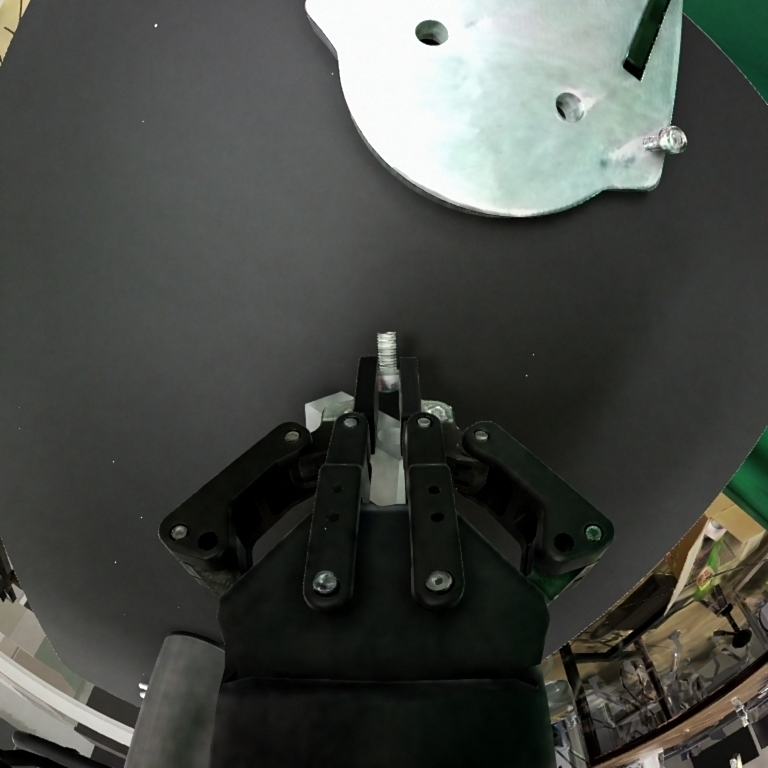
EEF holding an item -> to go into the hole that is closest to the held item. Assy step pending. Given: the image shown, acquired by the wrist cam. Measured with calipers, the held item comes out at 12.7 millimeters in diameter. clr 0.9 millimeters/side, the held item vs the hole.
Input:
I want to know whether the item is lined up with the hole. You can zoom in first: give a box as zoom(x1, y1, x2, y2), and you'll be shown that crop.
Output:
zoom(290, 310, 470, 490)
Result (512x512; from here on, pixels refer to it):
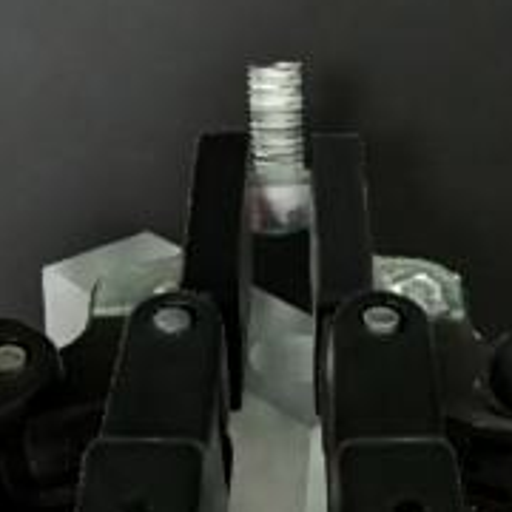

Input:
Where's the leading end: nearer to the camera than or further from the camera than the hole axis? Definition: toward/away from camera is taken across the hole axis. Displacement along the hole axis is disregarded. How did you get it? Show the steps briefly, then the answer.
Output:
Leading end at (279, 226), hole at (294, 357)
Gap along the axis ≈ 21.7 mm
Pushed straight in, it lands at (273, 349)
Its miss has a component of 6.7 px further from the camera
Scale that way ≈ 3.27 px/mm
Offset = 6.7 / 3.27 = 2.0 mm
Answer: further

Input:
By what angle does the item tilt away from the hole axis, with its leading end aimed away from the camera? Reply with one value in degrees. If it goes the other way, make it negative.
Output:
-11

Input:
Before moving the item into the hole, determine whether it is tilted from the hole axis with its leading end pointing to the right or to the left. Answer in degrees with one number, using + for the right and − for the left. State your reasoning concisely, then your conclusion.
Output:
Leading end at (279, 226)
20 mm back along its center line: (275, 93)
If it were straight, that would be at (285, 99)
The difference has a component of 10.4 px to the left
At about 6.88 px/mm, that's 10.4 / 6.88 = 1.5 mm
Its back end leans asin(1.5 / 20) = 4° that way, so its leading end points to the right
Answer: 4

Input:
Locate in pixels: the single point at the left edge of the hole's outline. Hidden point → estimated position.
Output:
(248, 355)

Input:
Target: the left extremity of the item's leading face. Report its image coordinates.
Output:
(237, 227)

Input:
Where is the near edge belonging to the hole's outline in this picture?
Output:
(293, 382)

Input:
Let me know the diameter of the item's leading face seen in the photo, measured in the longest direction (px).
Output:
85

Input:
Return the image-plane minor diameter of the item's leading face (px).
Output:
20

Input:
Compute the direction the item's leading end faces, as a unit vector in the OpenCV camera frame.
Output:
[0.03, 0.97, 0.22]

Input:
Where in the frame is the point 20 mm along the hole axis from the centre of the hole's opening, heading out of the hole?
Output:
(301, 243)
